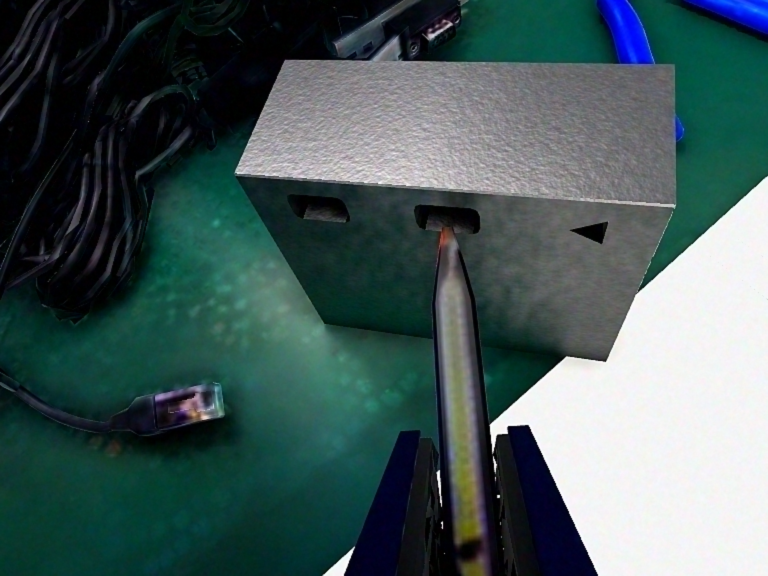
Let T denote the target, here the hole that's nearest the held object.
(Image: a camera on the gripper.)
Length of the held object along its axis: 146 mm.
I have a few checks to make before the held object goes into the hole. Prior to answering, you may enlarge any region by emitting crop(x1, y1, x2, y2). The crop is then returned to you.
crop(360, 170, 550, 360)
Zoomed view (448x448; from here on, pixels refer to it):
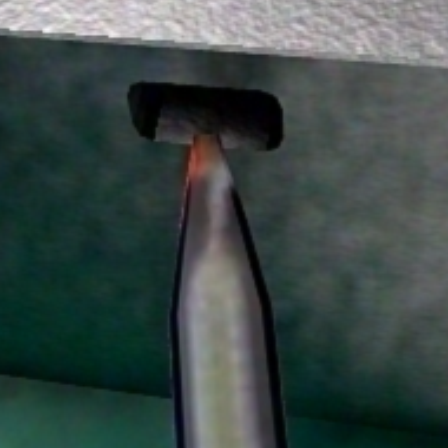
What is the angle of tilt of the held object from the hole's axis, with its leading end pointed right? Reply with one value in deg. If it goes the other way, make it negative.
-14
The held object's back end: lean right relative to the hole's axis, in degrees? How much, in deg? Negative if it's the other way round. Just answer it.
14
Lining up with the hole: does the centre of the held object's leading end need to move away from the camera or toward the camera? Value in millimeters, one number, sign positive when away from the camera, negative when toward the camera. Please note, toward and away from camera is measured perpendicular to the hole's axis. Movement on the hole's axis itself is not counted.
0
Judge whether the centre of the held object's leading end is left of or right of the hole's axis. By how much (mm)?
1 mm right
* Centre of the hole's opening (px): (205, 117)
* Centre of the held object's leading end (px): (206, 137)
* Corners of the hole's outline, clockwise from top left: (123, 79), (282, 92), (284, 153), (136, 139)
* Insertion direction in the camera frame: [0.23, -0.86, 0.45]
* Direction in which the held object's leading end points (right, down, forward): [-0.01, -0.88, 0.47]
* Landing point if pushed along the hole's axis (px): (210, 118)
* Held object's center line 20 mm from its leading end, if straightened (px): (169, 311)
